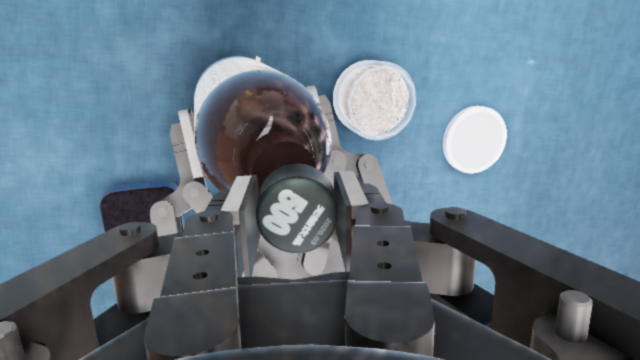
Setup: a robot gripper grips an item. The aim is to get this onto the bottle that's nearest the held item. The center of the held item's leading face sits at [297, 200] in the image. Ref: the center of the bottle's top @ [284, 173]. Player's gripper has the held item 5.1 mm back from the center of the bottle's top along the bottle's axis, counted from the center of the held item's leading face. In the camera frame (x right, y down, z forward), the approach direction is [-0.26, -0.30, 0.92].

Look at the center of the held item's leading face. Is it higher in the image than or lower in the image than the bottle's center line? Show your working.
Leading end at [297, 200], bottle at [284, 173]
Gap along the axis ≈ 5.1 mm
Pushed straight on, it lands at [294, 195]
Its miss has a component of 22.9 px down in the image
Scale that way ≈ 2.55 px/mm
Offset = 22.9 / 2.55 = 9.0 mm
Final answer: Lower

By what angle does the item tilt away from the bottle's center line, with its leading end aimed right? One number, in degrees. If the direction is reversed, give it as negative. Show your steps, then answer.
Leading end at [297, 200]
10 mm back along its center line: [297, 210]
If it were straight, that would be at [303, 210]
The difference has a component of 5.8 px left
At about 2.84 px/mm, that's 5.8 / 2.84 = 2.0 mm
Its rear end leans asin(2.0 / 10) = 12° that way, so its leading end points right
Final answer: 12

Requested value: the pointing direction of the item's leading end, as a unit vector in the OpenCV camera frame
[-0.05, -0.32, 0.94]

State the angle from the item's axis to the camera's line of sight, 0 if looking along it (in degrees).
22°
